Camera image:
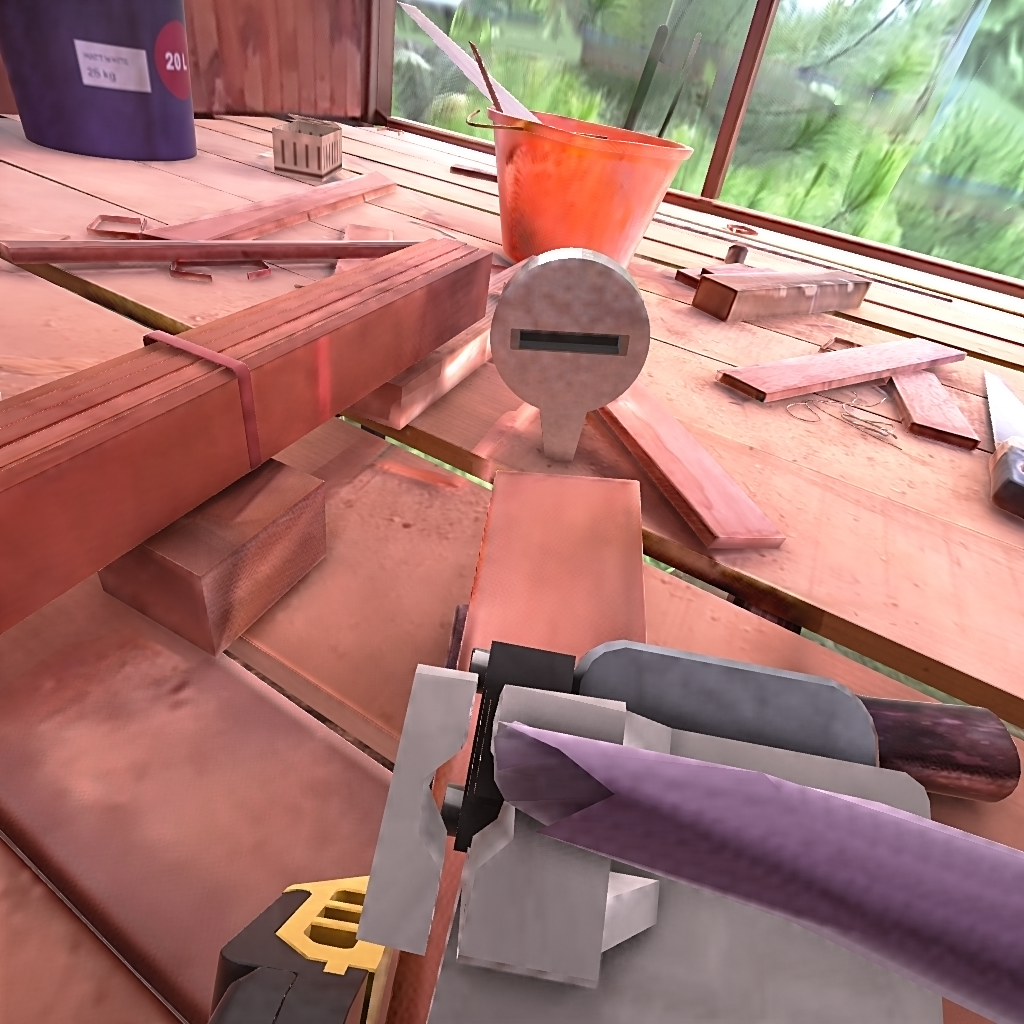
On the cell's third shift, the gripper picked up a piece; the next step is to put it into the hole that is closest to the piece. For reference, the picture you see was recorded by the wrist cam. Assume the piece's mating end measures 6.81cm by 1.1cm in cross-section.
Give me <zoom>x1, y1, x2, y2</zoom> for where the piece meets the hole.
<zoom>300, 250, 840, 790</zoom>
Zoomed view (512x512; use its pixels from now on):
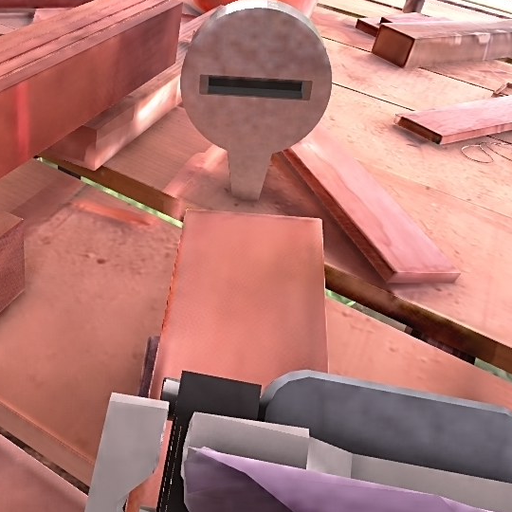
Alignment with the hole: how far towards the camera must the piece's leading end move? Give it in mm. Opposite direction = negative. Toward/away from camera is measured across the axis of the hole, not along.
10.0
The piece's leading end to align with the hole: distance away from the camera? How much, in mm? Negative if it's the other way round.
-10.0
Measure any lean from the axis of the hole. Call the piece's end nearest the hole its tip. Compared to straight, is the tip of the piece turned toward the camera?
Yes
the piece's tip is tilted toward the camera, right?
yes
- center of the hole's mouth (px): (255, 87)
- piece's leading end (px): (252, 221)
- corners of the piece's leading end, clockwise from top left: (186, 207), (322, 217), (318, 234), (185, 224)
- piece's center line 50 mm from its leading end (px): (249, 290)
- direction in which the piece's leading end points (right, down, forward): [0.10, -0.65, 0.75]
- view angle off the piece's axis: 38°
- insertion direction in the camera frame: [0.08, -0.58, 0.81]
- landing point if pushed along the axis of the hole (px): (254, 100)
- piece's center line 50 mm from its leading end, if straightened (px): (251, 283)
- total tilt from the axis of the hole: 5°
